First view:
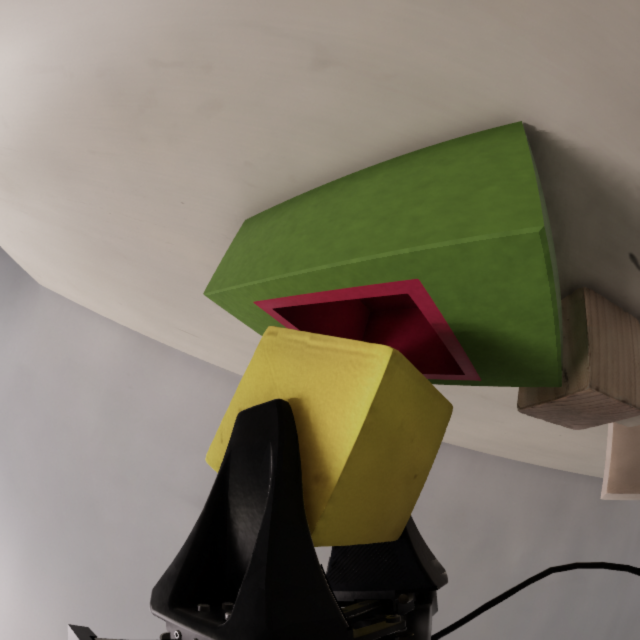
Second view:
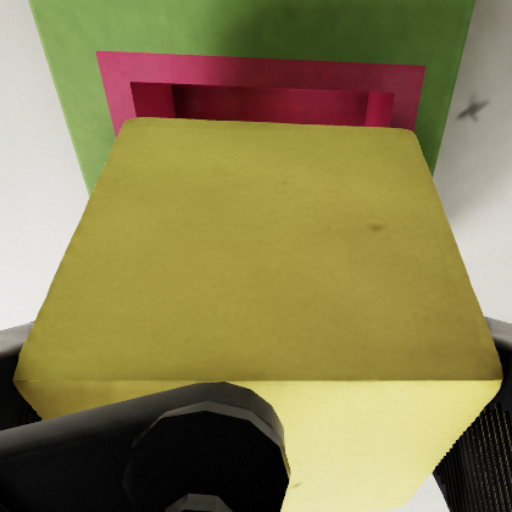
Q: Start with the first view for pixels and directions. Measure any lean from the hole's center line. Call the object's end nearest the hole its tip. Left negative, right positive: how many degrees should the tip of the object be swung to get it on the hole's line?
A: -5.9°

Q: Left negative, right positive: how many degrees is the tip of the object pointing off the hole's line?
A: 5.9°

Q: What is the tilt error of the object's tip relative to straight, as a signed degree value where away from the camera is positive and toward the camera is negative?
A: -6.5°

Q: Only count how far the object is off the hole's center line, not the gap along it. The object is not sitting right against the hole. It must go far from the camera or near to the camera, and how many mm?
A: Near to the camera, by 2.8 mm.
